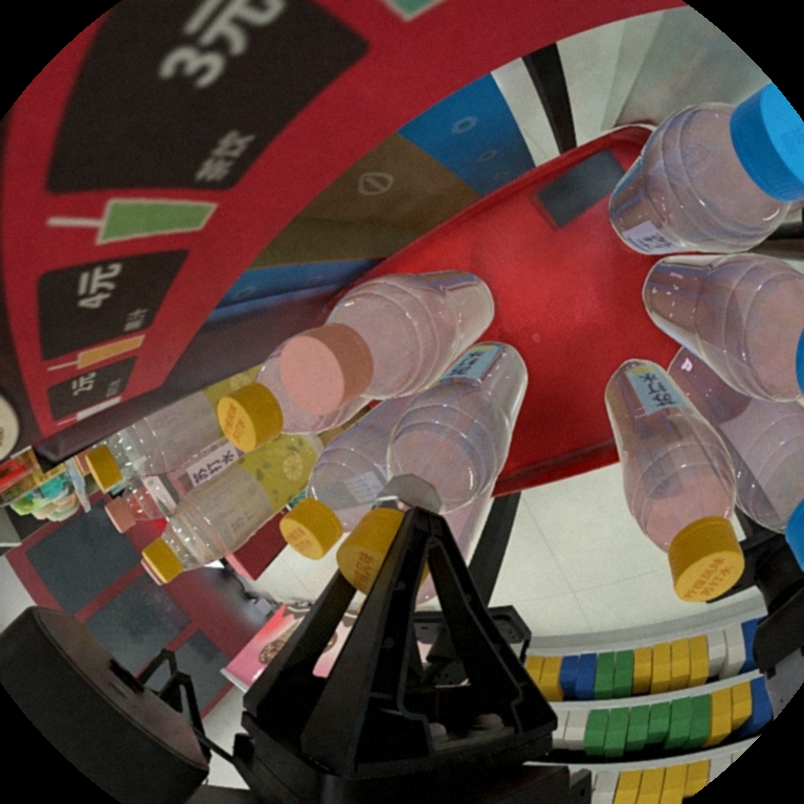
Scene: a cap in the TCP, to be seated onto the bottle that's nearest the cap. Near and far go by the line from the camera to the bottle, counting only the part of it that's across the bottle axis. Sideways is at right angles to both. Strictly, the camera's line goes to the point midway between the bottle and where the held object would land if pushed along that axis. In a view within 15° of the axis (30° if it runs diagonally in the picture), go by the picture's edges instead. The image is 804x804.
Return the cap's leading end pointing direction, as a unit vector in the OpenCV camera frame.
[0.44, -0.36, 0.82]
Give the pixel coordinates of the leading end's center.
(398, 541)
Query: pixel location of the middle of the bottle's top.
(398, 521)
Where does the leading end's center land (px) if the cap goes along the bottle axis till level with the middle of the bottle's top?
(410, 522)
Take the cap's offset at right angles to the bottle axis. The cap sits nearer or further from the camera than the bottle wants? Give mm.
Nearer, 3.5 mm.
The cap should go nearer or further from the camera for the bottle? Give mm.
Further, 3.5 mm.
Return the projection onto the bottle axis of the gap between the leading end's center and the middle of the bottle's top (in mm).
11.1 mm
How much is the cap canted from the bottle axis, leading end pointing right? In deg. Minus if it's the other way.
1.0
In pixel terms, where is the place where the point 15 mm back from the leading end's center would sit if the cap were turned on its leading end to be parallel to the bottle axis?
(378, 570)
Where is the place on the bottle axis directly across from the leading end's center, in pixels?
(385, 539)
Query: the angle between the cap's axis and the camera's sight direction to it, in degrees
52.7°
